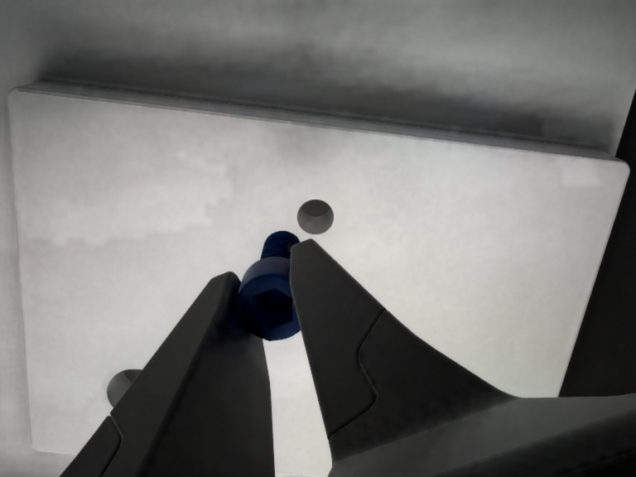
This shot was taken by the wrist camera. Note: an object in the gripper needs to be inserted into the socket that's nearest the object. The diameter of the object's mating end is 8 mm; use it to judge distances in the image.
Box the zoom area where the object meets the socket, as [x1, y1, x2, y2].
[220, 170, 390, 340]
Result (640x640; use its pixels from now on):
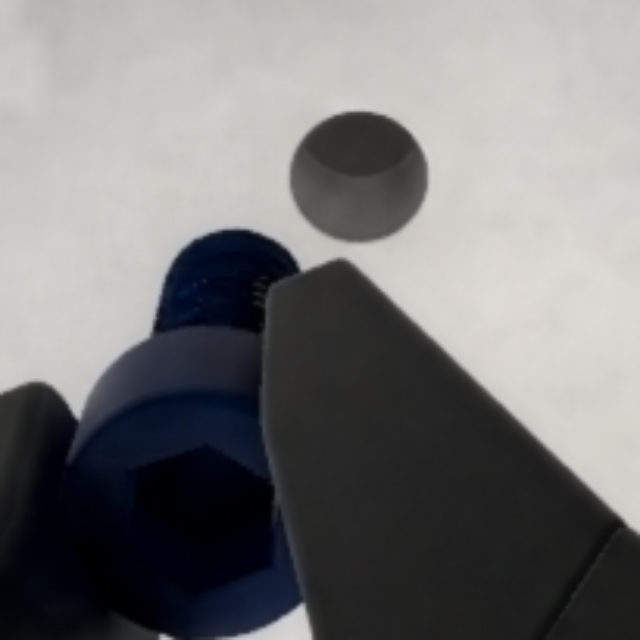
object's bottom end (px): (235, 292)
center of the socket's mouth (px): (359, 177)
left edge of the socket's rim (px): (291, 172)
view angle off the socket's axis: 18.2°
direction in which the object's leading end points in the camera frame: [0.00, -0.34, 0.94]
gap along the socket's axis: 22.6 mm
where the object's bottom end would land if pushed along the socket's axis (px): (253, 168)
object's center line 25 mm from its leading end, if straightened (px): (205, 490)
